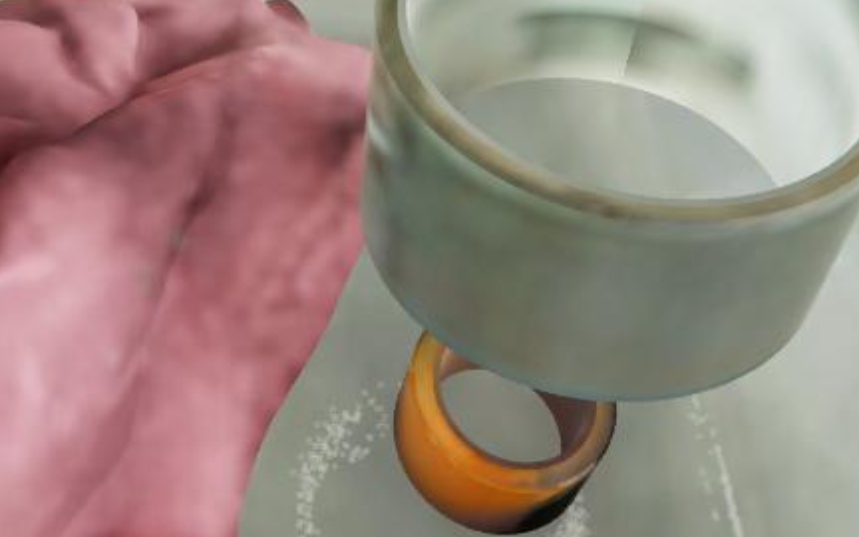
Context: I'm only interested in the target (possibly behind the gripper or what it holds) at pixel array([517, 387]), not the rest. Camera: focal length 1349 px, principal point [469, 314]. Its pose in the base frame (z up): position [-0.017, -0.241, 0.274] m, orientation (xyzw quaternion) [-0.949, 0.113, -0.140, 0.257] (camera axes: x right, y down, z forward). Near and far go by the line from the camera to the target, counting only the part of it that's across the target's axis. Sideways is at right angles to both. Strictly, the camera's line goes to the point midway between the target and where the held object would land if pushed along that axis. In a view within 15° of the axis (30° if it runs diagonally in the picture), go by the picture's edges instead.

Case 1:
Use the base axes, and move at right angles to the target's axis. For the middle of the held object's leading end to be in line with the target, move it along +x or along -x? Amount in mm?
6.8 mm -x
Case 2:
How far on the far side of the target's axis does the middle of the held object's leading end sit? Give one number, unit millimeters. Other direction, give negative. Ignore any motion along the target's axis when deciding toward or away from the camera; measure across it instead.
12.1
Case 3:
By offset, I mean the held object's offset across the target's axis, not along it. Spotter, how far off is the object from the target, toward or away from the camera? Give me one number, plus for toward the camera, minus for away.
-12.1 mm
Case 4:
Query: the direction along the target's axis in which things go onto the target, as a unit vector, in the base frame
[0.00, 0.00, -1.00]
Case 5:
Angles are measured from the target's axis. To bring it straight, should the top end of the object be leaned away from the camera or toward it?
Lean it 3 degrees toward the camera.
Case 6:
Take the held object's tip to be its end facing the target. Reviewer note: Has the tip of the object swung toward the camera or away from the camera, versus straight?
The tip has swung 3° toward the camera.
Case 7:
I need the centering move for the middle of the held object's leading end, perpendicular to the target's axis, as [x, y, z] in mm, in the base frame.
[-6.8, -10.2, 0.0]
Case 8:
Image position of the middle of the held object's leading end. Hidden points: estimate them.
[593, 215]
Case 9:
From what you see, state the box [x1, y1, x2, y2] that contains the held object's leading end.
[359, 61, 822, 405]
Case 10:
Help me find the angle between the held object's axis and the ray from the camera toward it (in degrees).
43
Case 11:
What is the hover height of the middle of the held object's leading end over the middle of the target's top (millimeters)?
46.3
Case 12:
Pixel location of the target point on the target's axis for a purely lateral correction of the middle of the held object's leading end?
[578, 265]
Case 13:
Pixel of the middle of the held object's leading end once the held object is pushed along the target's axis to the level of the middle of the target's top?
[532, 341]
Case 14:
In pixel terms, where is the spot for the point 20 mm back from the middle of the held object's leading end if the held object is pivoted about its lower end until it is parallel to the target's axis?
[626, 149]
